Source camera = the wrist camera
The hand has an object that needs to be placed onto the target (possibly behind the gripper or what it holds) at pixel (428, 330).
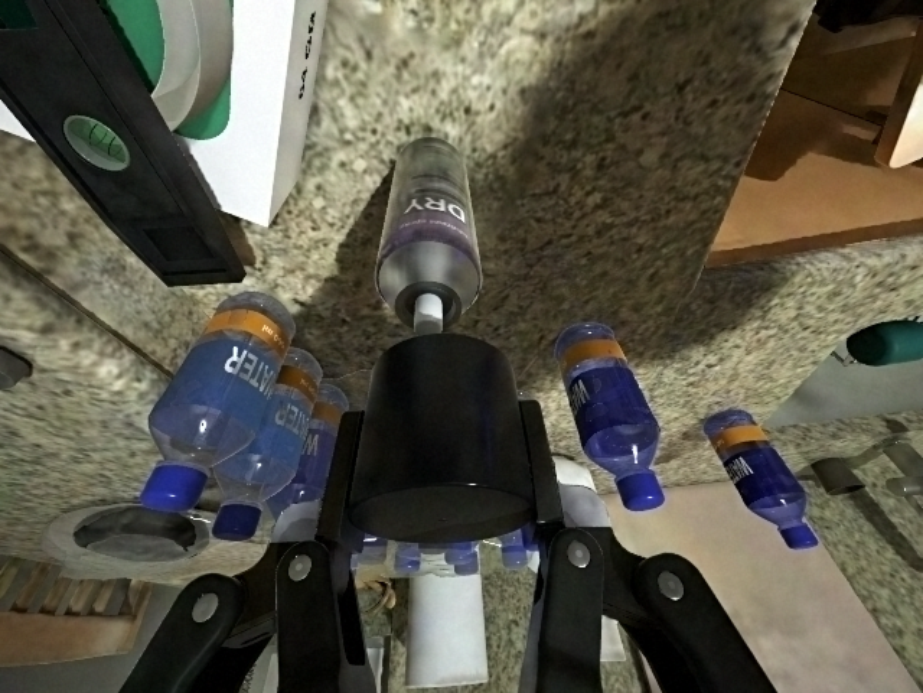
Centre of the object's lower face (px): (443, 382)
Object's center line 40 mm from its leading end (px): (443, 495)
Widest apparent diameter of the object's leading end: 142 px
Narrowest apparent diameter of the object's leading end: 85 px
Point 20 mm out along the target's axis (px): (427, 368)
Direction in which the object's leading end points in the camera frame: [-0.04, -0.74, 0.67]
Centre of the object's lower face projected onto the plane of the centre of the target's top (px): (442, 329)
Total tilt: 1 degree
